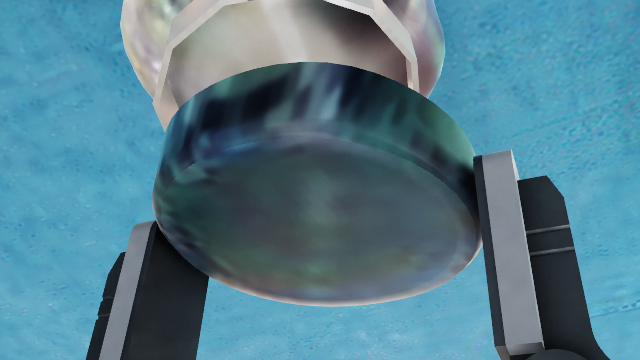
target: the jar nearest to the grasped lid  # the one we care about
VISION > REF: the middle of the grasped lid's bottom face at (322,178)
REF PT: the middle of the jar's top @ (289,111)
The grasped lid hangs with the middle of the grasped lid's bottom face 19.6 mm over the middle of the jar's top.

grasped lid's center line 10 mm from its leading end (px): (320,218)
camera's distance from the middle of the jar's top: 14.8 cm
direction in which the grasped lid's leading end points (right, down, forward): [0.04, -0.81, 0.58]
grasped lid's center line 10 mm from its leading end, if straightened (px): (324,213)
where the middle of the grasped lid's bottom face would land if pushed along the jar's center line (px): (318,120)
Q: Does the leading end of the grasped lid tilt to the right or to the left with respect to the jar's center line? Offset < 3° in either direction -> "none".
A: right
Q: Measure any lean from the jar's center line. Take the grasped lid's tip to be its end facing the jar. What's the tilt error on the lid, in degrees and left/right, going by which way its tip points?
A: 5° right
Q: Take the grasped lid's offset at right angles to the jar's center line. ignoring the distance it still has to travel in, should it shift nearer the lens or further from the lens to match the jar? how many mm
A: nearer the lens, 3 mm
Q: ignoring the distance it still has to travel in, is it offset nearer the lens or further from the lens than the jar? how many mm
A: further from the lens, 3 mm
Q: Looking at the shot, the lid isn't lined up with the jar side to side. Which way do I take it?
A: Left
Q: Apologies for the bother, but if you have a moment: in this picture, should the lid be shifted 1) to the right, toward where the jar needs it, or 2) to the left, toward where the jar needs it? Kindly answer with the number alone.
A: 2
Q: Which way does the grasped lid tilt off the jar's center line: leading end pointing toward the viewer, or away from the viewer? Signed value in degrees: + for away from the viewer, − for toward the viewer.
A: -11
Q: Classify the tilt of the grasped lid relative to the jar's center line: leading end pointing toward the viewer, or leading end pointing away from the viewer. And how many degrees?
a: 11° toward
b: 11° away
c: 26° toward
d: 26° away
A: a
